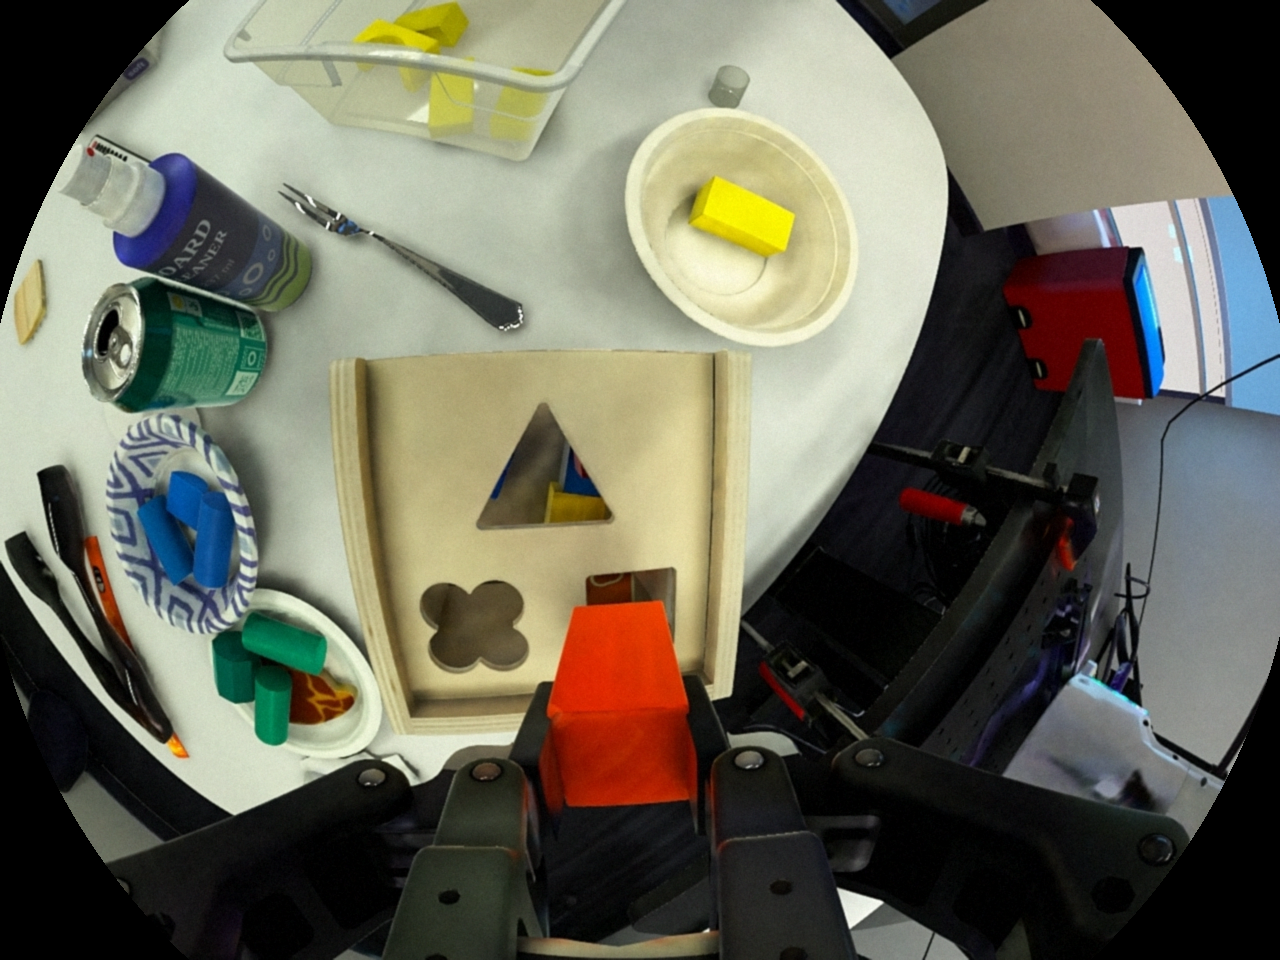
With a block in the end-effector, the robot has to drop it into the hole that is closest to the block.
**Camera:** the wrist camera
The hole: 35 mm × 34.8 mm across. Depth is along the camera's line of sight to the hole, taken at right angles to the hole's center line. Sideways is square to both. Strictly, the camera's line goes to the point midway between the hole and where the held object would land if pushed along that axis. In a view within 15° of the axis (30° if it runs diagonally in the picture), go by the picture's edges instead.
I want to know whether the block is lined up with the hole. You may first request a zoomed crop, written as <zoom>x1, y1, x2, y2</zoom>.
<zoom>440, 500, 790, 850</zoom>
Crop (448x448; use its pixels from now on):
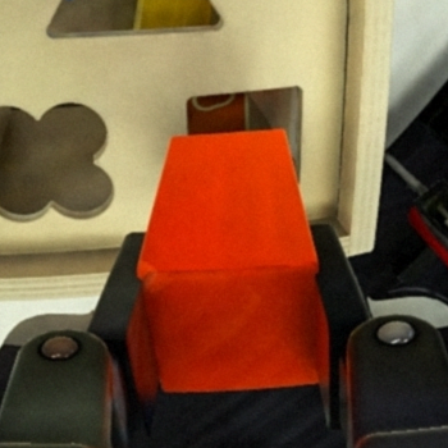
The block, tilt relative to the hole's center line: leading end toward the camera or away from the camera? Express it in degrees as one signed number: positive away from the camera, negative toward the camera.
9.1
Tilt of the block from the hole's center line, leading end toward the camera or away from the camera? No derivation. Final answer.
Away
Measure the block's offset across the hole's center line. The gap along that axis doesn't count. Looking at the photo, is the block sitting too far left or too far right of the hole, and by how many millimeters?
Too far left, 8.2 mm
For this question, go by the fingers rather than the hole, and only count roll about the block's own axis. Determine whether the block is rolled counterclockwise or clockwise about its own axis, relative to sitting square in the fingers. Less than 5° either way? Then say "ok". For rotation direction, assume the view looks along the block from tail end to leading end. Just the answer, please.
ok
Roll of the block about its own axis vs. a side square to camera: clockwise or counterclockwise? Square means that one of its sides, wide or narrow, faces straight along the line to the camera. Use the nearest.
Counterclockwise
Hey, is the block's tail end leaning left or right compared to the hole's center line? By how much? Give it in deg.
9.6° left
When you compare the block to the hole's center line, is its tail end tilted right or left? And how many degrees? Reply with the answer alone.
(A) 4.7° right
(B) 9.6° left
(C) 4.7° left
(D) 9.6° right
B
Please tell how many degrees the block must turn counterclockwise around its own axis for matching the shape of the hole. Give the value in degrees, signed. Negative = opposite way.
-3.5
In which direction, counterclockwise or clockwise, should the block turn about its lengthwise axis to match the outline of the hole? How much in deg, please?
3.5° clockwise
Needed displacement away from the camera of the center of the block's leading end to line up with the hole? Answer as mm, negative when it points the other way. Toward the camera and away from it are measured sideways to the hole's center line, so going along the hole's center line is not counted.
5.8
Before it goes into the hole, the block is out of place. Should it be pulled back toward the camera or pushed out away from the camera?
Pushed out
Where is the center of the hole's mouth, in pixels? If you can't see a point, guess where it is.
(246, 145)
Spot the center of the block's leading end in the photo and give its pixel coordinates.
(232, 182)
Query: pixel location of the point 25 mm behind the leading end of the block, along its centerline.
(233, 232)
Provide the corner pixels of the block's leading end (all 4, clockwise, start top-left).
(170, 135), (284, 126), (290, 225), (183, 233)
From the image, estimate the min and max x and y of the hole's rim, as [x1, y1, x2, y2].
[186, 85, 302, 201]
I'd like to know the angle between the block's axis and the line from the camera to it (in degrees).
26.5
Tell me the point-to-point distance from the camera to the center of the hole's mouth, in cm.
17.6 cm
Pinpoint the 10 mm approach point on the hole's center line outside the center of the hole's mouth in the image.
(255, 160)
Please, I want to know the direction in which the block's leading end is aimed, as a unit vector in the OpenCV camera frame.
[-0.05, -0.10, 0.99]
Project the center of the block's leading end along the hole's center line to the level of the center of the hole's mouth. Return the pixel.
(214, 142)
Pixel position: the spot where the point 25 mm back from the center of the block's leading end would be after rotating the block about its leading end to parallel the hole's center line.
(258, 237)
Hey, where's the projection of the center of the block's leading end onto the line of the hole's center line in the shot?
(268, 185)
